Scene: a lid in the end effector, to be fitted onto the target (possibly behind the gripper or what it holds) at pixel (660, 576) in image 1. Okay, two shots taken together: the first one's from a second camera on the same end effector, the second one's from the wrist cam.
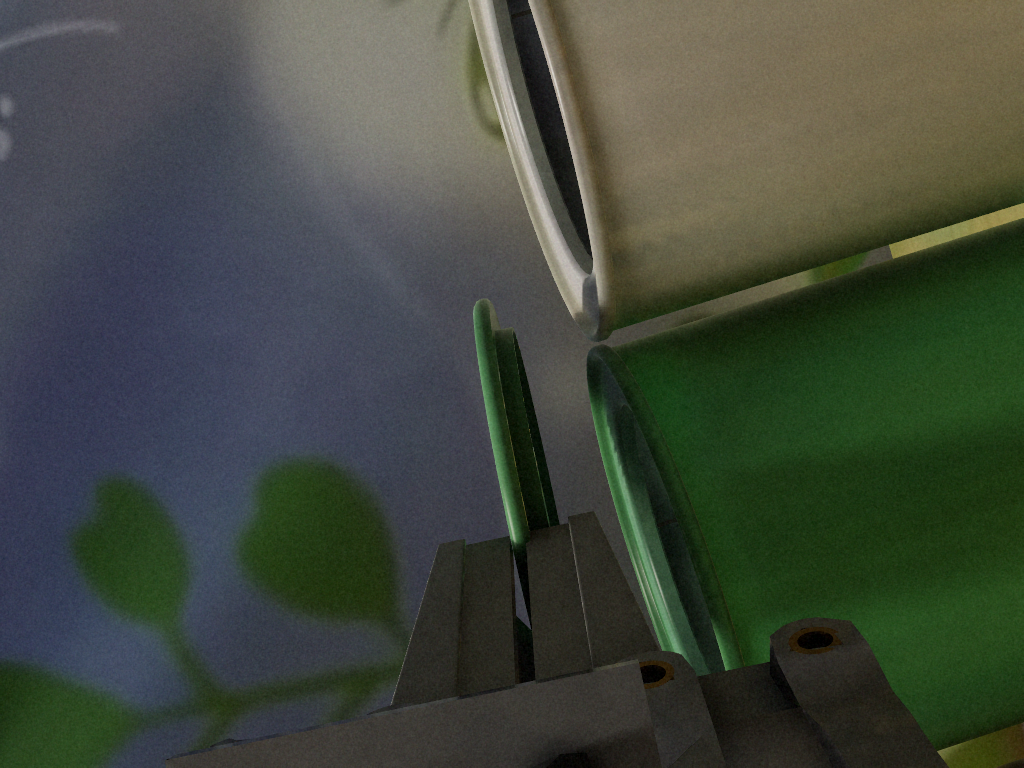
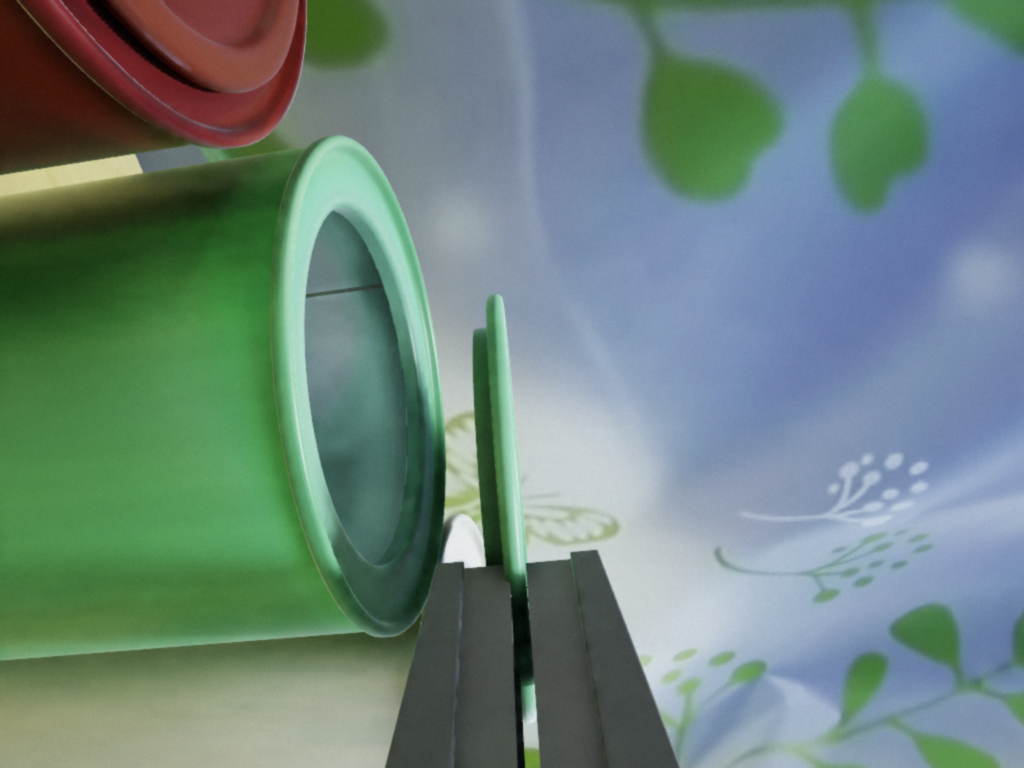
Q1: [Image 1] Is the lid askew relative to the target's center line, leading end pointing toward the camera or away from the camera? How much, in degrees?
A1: Toward, 4°
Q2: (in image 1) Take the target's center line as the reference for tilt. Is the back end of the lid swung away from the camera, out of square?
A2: Yes
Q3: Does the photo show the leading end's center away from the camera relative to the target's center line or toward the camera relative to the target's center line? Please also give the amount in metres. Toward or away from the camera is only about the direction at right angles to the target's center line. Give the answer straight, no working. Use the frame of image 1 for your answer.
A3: Toward, 0.0185 m
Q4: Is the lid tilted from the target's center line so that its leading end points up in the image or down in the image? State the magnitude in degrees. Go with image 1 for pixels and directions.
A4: Down, 6°
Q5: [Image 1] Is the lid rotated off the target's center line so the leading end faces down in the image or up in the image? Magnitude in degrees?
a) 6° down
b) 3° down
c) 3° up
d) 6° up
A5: a
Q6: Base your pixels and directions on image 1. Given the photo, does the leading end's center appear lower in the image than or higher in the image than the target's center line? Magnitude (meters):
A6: Higher, 0.0204 m
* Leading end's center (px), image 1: (551, 507)
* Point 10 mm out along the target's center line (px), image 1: (616, 590)
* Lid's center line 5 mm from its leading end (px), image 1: (527, 512)
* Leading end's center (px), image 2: (490, 502)
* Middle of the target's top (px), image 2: (389, 384)
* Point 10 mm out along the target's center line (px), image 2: (434, 379)
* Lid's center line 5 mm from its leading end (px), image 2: (513, 500)
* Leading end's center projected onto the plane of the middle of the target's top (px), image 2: (405, 509)
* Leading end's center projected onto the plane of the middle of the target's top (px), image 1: (640, 479)
